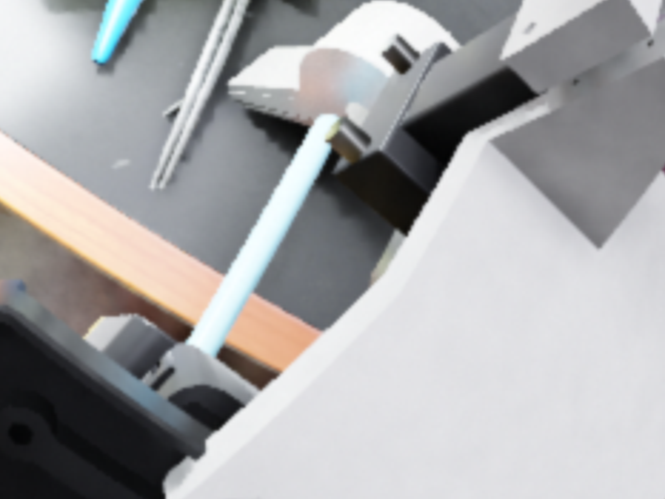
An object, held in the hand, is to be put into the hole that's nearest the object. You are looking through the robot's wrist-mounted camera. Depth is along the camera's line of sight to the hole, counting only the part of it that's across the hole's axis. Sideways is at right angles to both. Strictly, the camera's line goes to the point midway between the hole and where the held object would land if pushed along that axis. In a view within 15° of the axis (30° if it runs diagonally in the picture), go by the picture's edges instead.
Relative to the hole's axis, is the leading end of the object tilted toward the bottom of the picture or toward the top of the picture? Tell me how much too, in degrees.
up, 14°

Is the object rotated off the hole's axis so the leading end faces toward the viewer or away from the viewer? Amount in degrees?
away, 16°

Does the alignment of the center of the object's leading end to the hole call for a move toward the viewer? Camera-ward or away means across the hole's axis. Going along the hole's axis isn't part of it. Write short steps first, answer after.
Leading end at (330, 121), hole at (361, 118)
Gap along the axis ≈ 7.3 mm
Pushed straight in, it lands at (344, 108)
Its miss has a component of 5.9 px away from the viewer
Scale that way ≈ 1.48 px/mm
Offset = 5.9 / 1.48 = 4.0 mm
So: yes

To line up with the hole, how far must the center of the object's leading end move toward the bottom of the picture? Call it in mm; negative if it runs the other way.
6.7

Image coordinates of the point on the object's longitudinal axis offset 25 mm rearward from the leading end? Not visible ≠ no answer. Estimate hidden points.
(303, 171)

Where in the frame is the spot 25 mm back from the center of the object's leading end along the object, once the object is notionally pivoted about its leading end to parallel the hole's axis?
(280, 167)
